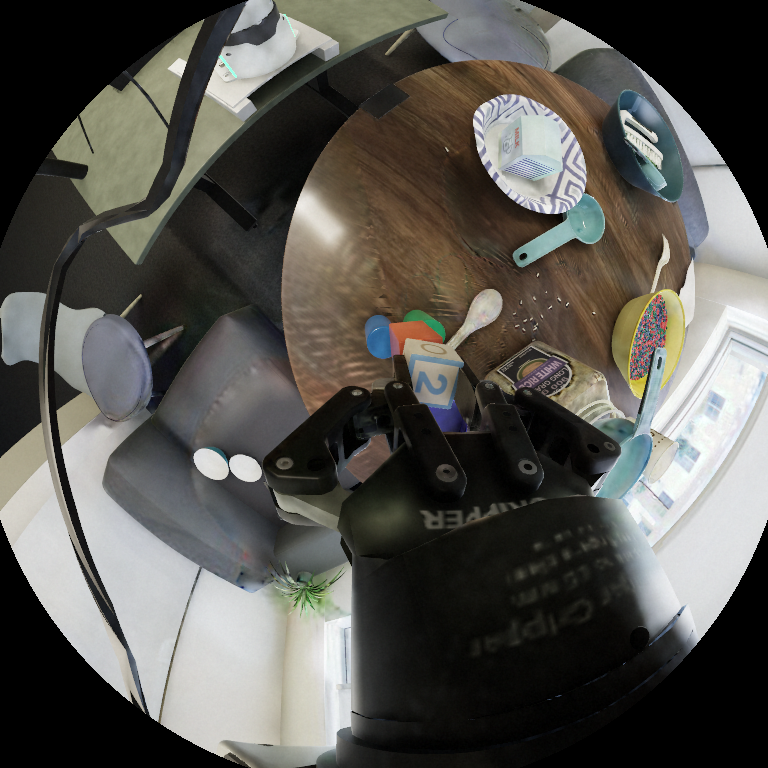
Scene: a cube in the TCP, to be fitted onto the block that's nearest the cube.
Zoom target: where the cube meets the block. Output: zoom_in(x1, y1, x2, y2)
zoom_in(370, 310, 470, 410)
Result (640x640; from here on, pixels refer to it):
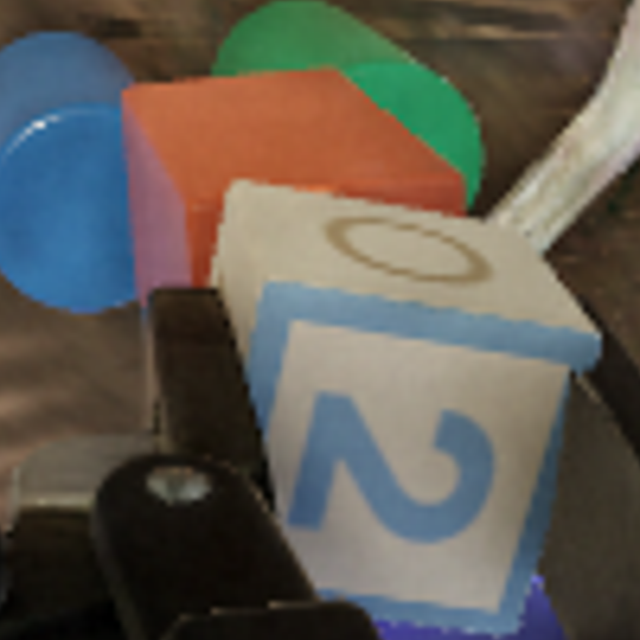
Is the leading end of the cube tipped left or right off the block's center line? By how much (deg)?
Right, 4°
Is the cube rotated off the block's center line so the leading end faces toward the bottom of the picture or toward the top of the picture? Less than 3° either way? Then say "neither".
neither
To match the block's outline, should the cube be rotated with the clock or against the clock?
against
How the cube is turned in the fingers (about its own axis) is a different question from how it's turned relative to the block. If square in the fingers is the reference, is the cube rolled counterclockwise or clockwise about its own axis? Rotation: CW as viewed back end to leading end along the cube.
Clockwise
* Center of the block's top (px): (334, 322)
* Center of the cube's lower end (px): (346, 341)
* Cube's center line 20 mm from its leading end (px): (379, 422)
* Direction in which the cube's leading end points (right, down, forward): [-0.02, -0.43, 0.90]
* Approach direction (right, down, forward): [-0.10, -0.40, 0.91]
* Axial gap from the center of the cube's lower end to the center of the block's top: 5 mm
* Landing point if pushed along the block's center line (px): (334, 324)
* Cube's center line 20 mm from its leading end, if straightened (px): (396, 414)
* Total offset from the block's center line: 0 mm
